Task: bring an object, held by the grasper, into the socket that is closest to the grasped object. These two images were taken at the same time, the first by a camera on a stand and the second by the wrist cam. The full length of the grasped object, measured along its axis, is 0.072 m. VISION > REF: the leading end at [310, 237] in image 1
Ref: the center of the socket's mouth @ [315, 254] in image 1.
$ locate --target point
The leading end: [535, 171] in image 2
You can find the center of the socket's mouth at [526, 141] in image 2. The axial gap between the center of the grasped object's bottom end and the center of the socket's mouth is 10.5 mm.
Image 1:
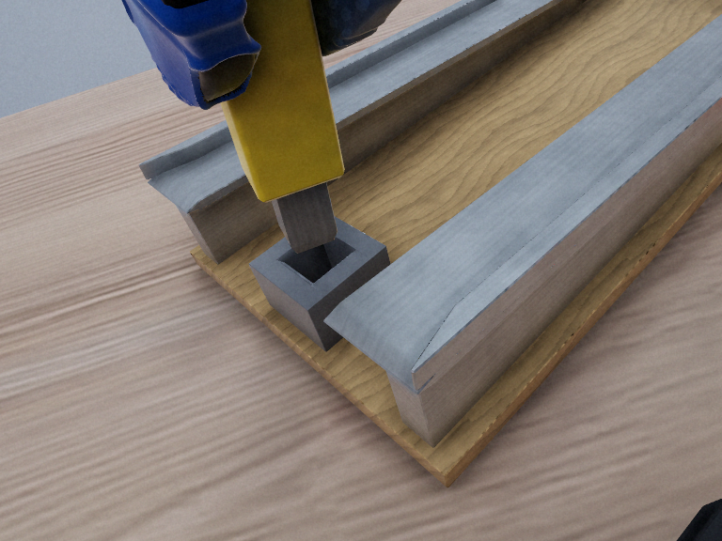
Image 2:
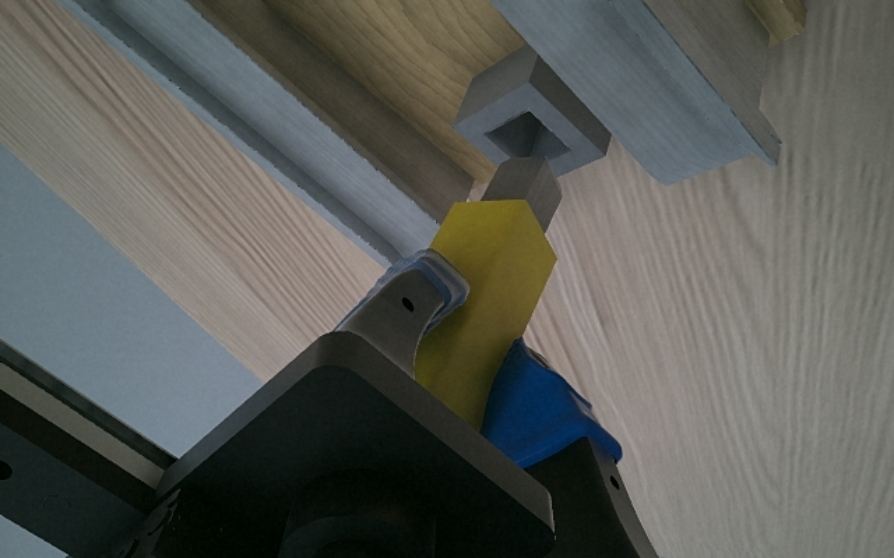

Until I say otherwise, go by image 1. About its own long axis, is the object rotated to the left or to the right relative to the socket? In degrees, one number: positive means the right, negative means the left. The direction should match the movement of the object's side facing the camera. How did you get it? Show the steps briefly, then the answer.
Across its leading end, its midline runs from [290, 245] to [330, 230]
Matched to the socket, that would run from [293, 248] to [326, 227]
So it's rolled about 19° to the left
Answer: -19
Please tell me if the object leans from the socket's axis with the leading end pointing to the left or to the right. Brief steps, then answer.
Leading end at [310, 237]
50 mm back along its center line: [254, 30]
If it were straight, that would be at [235, 42]
The difference has a component of 22.6 px to the right
At about 5.28 px/mm, that's 22.6 / 5.28 = 4.3 mm
Its tail end leans asin(4.3 / 50) = 5° that way, so its leading end points to the left
Answer: Left
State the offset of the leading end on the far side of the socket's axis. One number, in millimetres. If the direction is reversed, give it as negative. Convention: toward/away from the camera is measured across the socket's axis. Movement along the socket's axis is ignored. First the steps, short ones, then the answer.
Image 1: leading end at [310, 237], socket at [315, 254]
Image 2: leading end at [535, 171], socket at [526, 141]
Let g be the gap along the axis, d the offset away from image 1's camera, and s the offset to the right in image 1
s ≈ 0.3 mm
In image 1 it looks 4.5 mm out along the axis: 0.76 g + 0.66 d = 4.5
In image 2 it looks 4.3 mm across the axis (right is positive): -0.84 d - 0.54 s = 4.3
Solving: g = 10.5 mm, d = -5.3 mm
Answer: -5.3
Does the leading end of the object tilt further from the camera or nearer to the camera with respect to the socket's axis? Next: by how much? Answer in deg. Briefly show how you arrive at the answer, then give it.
If it were straight, the object would be seen about 51° from end-on
It's seen about 56° from end-on
Its tail end leans 56 - 51 = 5° further from the camera, so its leading end points nearer to the camera
Answer: Nearer, 5 degrees
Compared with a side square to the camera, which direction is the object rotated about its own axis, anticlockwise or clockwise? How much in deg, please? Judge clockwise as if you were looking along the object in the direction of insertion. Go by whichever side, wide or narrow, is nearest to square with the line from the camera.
Anticlockwise, 9 degrees
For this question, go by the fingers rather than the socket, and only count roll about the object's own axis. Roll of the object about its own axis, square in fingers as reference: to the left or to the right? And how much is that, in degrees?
Left, 22 degrees
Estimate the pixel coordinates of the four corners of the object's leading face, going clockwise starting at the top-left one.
[284, 234], [323, 220], [337, 241], [296, 256]
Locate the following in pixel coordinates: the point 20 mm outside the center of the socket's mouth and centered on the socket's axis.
[293, 197]
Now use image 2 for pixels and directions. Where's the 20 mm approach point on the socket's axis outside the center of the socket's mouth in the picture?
[505, 203]
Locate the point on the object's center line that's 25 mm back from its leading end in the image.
[496, 249]
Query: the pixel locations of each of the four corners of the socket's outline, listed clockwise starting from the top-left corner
[485, 134], [527, 110], [569, 149], [526, 169]
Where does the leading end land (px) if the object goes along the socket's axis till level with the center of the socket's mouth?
[546, 139]
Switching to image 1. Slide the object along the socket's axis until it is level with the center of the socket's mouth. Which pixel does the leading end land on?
[321, 266]
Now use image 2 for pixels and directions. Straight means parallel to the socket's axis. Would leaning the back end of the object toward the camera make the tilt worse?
Yes
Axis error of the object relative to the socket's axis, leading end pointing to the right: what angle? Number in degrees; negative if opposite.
+7
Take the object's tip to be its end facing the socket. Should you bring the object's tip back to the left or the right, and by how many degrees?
The left, 7°
